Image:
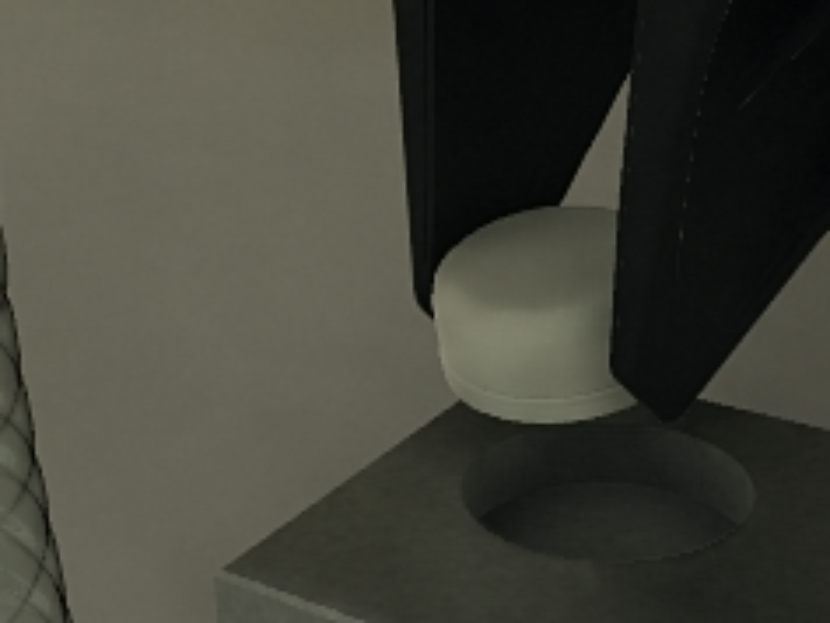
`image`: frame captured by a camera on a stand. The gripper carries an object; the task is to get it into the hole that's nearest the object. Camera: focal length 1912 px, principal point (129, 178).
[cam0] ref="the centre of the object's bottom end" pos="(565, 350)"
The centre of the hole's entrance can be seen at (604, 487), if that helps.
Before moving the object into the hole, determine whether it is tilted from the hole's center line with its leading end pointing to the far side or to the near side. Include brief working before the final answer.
If it were straight, the object would be seen about 65° from end-on
It's seen about 57° from end-on
Its tail end leans 65 - 57 = 8° to the near side, so its leading end points to the far side
=> Far side
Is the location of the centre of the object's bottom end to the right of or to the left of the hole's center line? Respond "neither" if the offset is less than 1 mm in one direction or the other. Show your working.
Leading end at (565, 350), hole at (604, 487)
Gap along the axis ≈ 6.9 mm
Pushed straight in, it lands at (567, 404)
Its miss has a component of 35.4 px left
Scale that way ≈ 9.09 px/mm
Offset = 35.4 / 9.09 = 3.9 mm
=> Left
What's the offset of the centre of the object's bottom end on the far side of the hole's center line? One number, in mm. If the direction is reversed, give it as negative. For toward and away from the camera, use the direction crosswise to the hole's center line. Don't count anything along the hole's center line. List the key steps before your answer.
Leading end at (565, 350), hole at (604, 487)
Gap along the axis ≈ 6.9 mm
Pushed straight in, it lands at (567, 404)
Its miss has a component of 83.0 px to the far side
Scale that way ≈ 4.15 px/mm
Offset = 83.0 / 4.15 = 20.0 mm
=> 20.0
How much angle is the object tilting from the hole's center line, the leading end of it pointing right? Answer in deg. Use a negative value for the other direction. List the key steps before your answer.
Leading end at (565, 350)
10 mm back along its center line: (552, 278)
If it were straight, that would be at (563, 271)
The difference has a component of 11.2 px left
At about 8.92 px/mm, that's 11.2 / 8.92 = 1.3 mm
Its tail end leans asin(1.3 / 10) = 7° that way, so its leading end points right
=> 7
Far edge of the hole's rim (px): (601, 422)
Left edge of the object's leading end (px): (444, 364)
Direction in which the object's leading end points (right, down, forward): [0.25, 0.87, 0.43]
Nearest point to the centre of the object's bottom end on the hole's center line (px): (603, 429)
